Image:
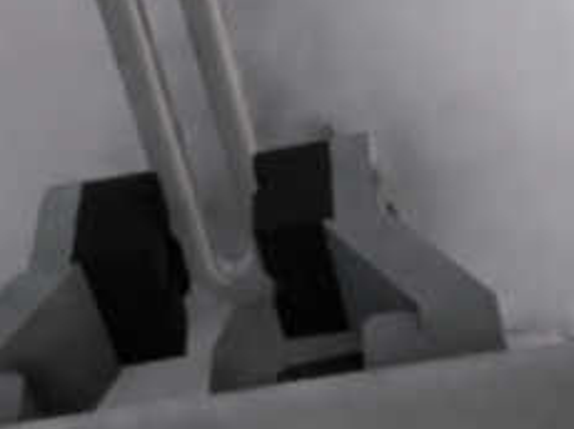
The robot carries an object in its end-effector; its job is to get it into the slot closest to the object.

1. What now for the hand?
Tilt the object's tail end 3° left and 5° farther from the camera, pivoting on its leading end. Turn it 10° clockwise, as seen from its tail end. Move the object 7.6 mm right and 10.5 mm closer to the camera. Then push it straight in.
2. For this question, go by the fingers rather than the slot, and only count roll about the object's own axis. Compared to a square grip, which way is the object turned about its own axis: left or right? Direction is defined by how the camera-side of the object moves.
right
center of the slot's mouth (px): (335, 369)
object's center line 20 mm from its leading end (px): (212, 177)
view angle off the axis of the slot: 51°
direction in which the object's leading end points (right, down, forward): [0.22, 0.84, 0.49]
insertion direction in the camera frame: [0.29, 0.86, 0.41]
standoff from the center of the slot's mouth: 7.9 mm
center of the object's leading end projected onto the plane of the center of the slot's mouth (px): (264, 342)
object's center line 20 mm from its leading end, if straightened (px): (202, 172)
